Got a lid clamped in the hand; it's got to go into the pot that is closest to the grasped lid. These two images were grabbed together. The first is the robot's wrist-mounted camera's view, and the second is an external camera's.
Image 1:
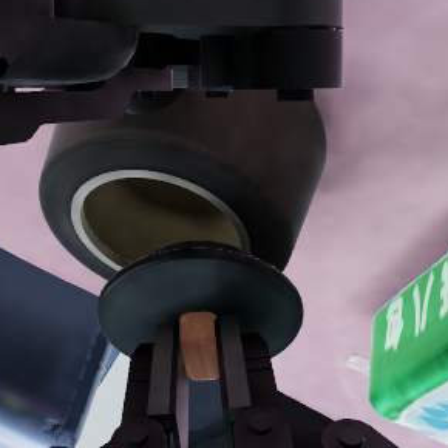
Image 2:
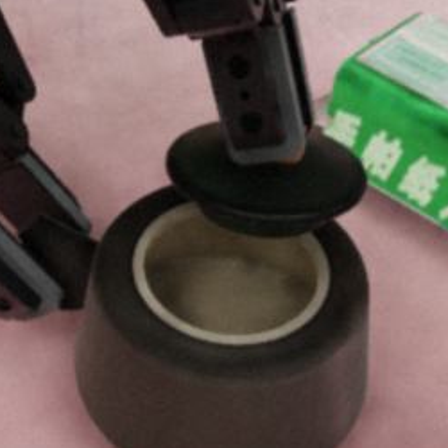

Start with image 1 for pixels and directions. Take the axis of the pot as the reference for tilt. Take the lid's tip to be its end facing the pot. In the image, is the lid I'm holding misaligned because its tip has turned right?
No
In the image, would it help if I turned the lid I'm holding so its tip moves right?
Yes
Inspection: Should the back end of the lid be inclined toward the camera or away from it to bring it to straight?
The back end should be inclined 5° away from the camera.
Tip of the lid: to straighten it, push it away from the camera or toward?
Toward
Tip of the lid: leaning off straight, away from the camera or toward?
Away
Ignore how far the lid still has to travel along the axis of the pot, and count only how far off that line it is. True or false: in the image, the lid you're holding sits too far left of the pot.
False
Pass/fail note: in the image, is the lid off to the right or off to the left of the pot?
Off to the right
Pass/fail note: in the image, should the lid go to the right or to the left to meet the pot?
To the left
